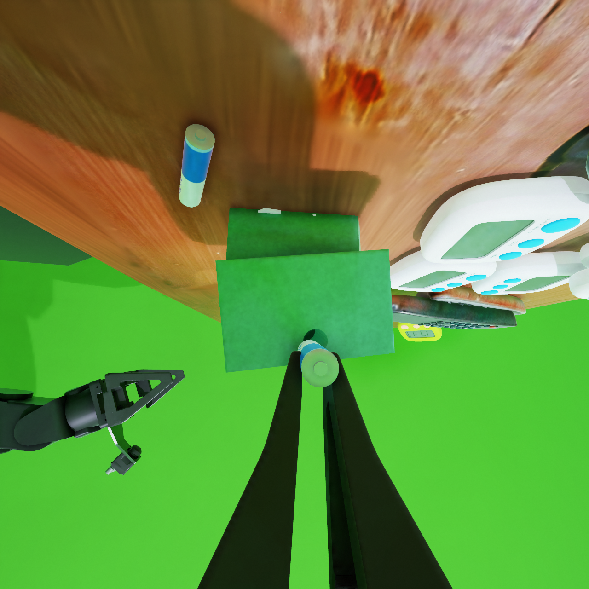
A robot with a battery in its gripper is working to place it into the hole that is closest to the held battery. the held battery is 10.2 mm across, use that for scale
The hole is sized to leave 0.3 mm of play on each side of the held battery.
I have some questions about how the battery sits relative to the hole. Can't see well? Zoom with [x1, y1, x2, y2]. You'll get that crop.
[270, 310, 370, 410]
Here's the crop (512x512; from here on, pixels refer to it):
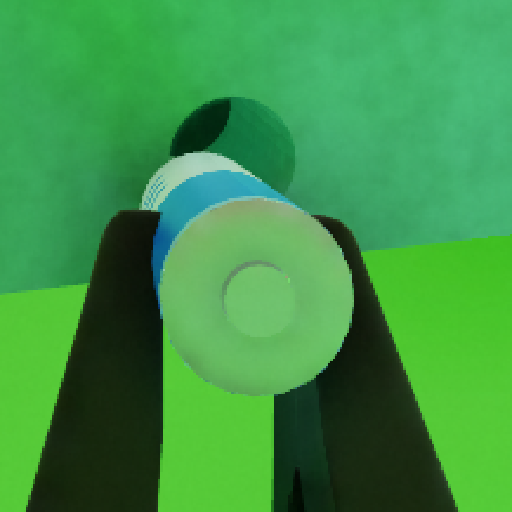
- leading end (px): (201, 214)
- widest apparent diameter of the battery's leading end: 125 px
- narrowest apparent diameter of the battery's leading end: 122 px
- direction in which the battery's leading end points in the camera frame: [-0.01, 0.10, 0.99]
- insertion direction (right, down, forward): [-0.13, -0.05, 0.99]
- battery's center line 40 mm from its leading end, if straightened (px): (331, 394)
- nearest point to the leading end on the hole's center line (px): (236, 165)

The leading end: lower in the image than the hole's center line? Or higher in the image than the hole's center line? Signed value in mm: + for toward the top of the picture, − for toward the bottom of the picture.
-4

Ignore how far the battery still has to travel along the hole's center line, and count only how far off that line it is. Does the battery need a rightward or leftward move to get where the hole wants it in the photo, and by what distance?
Rightward, 3 mm

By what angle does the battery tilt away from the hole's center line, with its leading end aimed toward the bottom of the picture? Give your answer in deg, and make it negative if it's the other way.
9

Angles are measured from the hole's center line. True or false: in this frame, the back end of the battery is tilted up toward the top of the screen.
True
